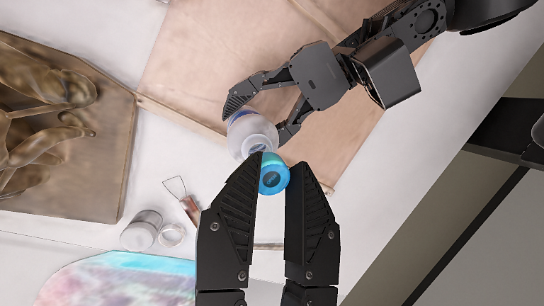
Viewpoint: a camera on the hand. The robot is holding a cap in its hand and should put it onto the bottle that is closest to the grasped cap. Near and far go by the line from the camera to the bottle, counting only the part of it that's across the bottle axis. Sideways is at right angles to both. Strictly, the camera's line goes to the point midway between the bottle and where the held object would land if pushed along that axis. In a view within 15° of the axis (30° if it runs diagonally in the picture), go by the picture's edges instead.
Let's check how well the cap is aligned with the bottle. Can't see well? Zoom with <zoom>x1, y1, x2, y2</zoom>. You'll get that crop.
<zoom>210, 110, 310, 210</zoom>
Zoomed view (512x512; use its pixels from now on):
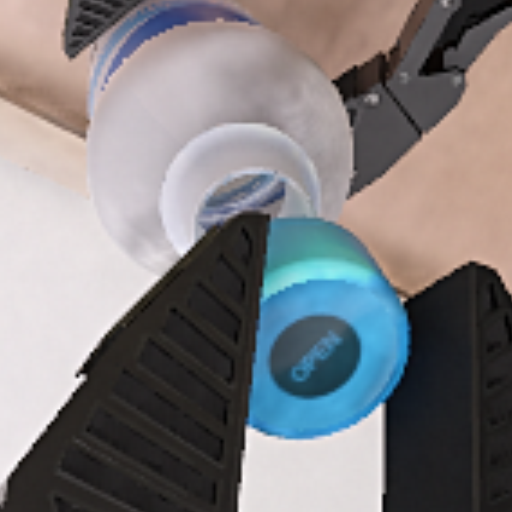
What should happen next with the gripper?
Swing the cap's tail end 4° closer to the camera, pivoting on its leading end. Move the cap 2.6 mm closer to the camera. Then guide it straight on.
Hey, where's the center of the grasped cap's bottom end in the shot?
(289, 303)
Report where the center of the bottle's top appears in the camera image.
(254, 228)
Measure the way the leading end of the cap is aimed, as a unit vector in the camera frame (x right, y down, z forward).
[-0.25, -0.38, 0.89]
